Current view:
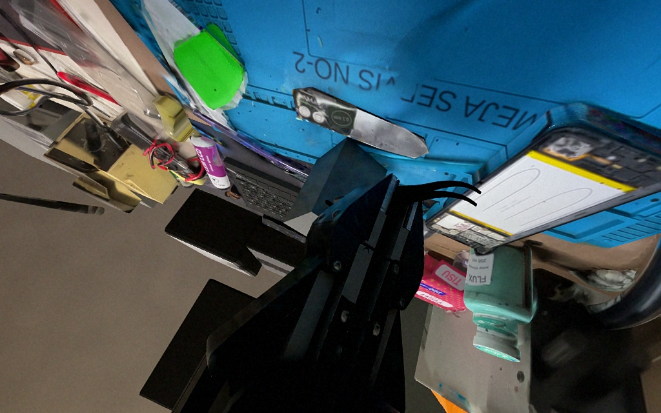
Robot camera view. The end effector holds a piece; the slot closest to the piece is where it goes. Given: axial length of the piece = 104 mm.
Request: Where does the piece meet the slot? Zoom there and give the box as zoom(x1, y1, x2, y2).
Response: zoom(270, 170, 370, 270)
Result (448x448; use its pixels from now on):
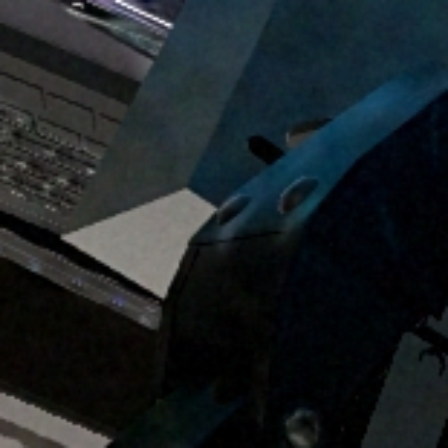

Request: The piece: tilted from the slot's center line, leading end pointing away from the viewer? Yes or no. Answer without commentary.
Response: Yes

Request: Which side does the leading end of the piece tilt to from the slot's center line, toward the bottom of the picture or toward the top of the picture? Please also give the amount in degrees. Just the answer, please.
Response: 6.8° up
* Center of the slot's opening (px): (274, 156)
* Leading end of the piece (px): (298, 145)
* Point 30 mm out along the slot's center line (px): (372, 119)

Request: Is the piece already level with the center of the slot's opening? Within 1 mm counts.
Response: No
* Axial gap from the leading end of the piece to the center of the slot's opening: 10.7 mm
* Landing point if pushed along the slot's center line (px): (266, 158)
